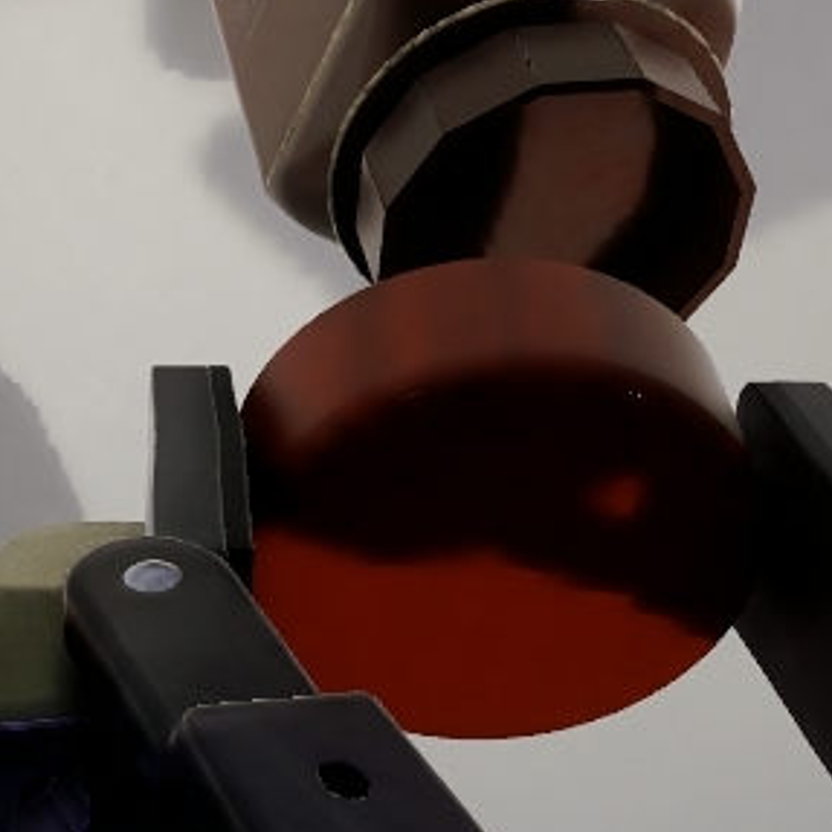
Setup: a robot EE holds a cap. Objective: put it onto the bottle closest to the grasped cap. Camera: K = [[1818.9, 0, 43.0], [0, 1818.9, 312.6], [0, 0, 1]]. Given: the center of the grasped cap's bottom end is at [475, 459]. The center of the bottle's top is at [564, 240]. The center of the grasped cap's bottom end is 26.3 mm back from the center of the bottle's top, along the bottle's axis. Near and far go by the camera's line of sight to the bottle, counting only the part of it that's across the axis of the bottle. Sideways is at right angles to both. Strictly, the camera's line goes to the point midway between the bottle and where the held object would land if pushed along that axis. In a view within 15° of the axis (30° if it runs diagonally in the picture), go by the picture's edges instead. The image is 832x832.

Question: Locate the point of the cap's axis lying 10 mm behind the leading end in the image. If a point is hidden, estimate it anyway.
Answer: [492, 534]
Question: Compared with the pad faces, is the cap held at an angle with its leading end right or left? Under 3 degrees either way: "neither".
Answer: neither
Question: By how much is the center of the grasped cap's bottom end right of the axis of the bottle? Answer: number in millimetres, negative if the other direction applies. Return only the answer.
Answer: -15
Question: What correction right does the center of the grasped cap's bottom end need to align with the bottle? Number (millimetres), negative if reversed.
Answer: 15
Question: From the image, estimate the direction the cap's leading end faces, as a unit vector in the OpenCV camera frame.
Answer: [0.05, -0.57, 0.82]
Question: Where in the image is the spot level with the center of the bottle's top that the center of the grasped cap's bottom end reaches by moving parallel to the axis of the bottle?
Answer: [409, 278]
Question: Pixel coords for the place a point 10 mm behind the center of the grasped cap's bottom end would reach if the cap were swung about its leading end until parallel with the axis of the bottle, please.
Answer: [504, 540]
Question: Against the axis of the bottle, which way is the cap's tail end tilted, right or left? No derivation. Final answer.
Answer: Left
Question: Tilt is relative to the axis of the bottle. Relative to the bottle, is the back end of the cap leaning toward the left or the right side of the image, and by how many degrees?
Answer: Toward the left side, 4 degrees
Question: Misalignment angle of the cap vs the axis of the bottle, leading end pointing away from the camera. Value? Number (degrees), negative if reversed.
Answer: 7
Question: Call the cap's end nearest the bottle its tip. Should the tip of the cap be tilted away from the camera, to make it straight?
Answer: No
